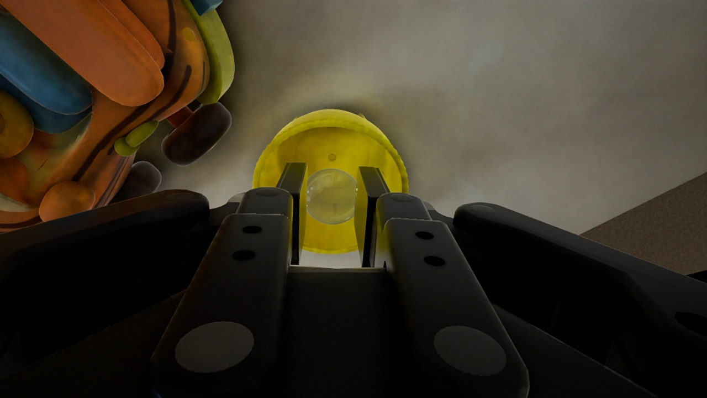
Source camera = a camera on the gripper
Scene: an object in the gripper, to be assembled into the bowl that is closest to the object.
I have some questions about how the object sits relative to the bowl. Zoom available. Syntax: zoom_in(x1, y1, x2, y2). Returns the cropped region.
zoom_in(260, 70, 500, 310)
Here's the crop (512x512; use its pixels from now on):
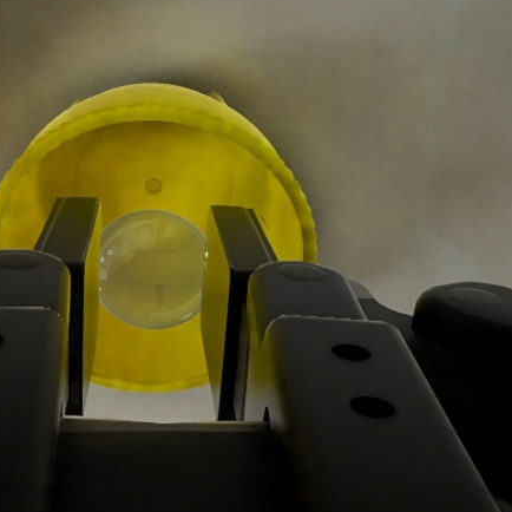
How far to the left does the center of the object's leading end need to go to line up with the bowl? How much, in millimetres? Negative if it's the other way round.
0
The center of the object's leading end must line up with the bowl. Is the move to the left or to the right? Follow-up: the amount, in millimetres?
0 mm
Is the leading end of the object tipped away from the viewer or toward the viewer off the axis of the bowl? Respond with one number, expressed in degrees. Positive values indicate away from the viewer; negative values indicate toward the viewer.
7
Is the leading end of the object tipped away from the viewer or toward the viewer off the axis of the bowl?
Away
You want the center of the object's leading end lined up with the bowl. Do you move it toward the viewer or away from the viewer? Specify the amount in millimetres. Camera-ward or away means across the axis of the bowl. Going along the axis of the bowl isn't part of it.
Away, 3 mm
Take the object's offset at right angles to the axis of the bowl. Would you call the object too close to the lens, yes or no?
Yes
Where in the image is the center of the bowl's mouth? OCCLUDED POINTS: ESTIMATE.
[151, 266]
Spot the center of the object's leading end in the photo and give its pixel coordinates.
[153, 264]
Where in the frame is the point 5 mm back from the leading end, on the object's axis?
[153, 277]
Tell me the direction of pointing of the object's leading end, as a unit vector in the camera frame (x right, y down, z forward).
[-0.05, -0.42, 0.91]
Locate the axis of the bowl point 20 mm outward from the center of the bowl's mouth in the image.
[149, 332]
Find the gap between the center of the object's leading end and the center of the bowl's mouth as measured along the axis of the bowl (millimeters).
4 mm
